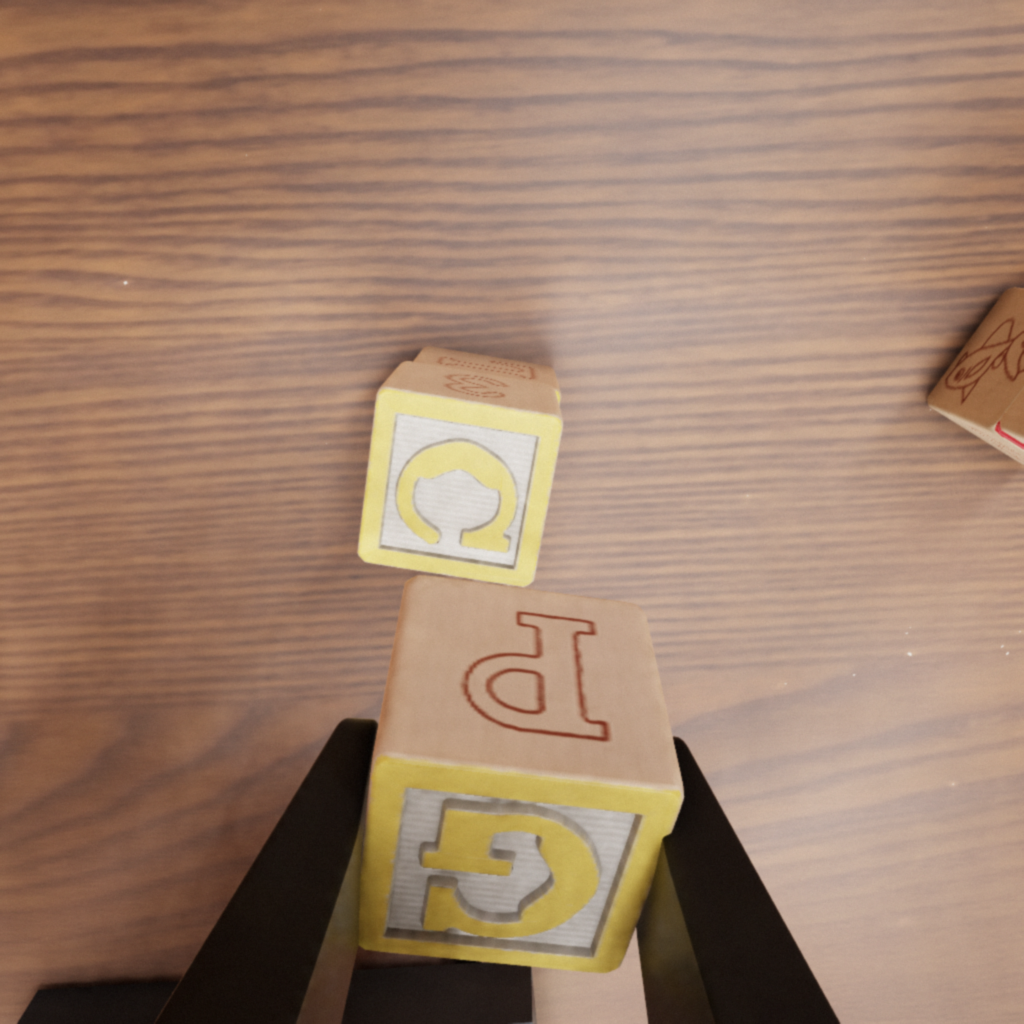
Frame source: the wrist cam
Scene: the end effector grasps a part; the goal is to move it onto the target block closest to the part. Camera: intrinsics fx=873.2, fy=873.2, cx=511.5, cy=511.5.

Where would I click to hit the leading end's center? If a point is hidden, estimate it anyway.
(508, 679)
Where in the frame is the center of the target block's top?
(457, 491)
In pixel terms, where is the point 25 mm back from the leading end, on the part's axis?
(507, 836)
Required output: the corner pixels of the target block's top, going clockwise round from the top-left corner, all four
(375, 384), (566, 415), (533, 590), (354, 563)
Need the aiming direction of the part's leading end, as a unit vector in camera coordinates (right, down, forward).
[0.00, -0.50, 0.86]
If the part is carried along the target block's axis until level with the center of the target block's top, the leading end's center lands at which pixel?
(509, 581)
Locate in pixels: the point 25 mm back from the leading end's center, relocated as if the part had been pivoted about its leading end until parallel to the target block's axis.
(507, 796)
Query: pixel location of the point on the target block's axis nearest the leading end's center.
(441, 567)
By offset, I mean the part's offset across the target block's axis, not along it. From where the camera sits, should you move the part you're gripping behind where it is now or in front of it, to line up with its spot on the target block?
In front
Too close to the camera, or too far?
Too far.
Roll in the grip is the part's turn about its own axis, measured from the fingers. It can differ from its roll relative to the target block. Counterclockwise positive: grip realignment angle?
+5°
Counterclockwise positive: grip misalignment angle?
-5°
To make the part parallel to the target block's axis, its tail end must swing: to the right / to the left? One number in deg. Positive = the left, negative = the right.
1
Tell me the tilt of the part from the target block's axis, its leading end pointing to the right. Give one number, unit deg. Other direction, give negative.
-1
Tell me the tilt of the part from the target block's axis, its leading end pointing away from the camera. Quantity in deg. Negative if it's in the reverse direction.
-12
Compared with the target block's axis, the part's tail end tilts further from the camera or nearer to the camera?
Further
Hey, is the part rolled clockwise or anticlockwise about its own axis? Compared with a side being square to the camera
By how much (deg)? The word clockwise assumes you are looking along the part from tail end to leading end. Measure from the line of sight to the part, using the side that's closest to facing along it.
Clockwise, 9 deg
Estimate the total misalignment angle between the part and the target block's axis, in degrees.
13 deg
